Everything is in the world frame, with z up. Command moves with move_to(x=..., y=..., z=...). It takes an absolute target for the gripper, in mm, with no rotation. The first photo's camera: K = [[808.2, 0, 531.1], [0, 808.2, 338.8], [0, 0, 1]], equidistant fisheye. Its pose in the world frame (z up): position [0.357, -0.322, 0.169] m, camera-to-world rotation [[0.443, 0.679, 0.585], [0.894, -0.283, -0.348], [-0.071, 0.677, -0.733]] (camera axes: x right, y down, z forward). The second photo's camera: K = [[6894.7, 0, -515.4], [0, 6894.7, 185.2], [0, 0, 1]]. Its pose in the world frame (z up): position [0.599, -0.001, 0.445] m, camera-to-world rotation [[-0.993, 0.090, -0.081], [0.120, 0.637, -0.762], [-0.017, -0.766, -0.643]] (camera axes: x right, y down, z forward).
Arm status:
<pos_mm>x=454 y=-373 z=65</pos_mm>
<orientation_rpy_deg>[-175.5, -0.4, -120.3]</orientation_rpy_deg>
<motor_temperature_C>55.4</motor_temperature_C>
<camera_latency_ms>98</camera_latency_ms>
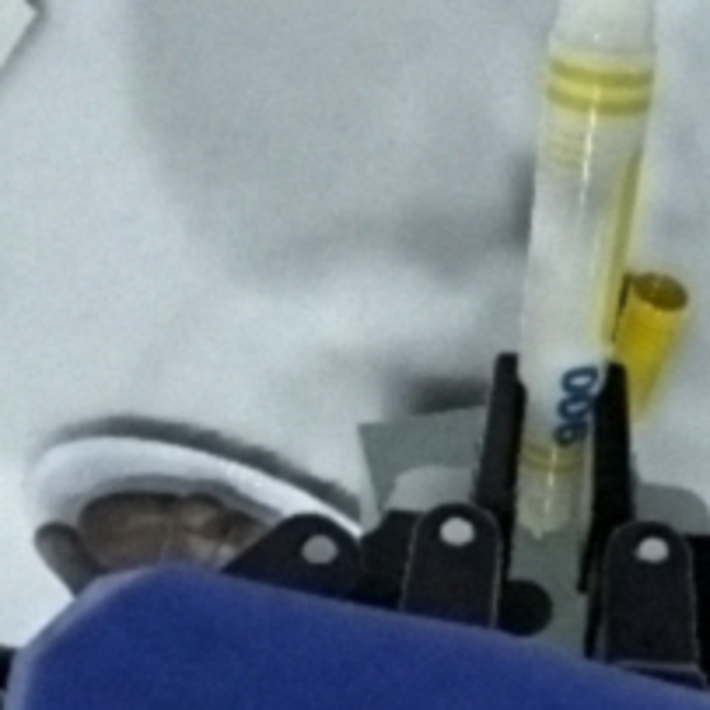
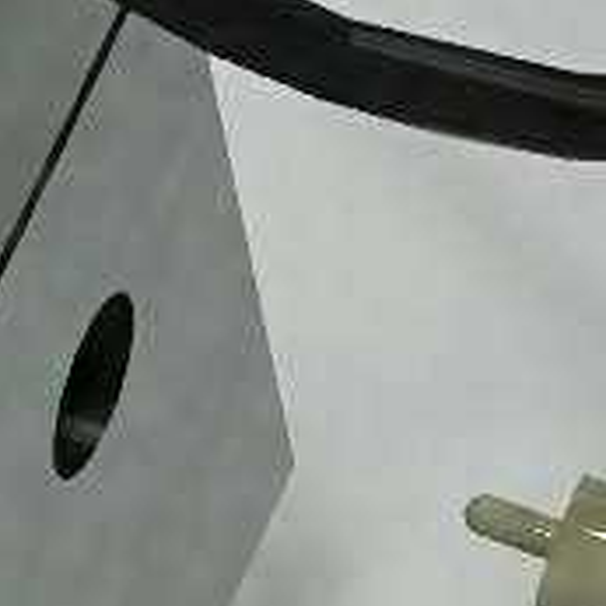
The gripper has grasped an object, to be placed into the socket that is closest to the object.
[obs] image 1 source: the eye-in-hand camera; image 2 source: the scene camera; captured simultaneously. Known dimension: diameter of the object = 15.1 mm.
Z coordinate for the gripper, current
65 mm
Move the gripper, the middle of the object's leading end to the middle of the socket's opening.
move_to(x=480, y=-391, z=66)
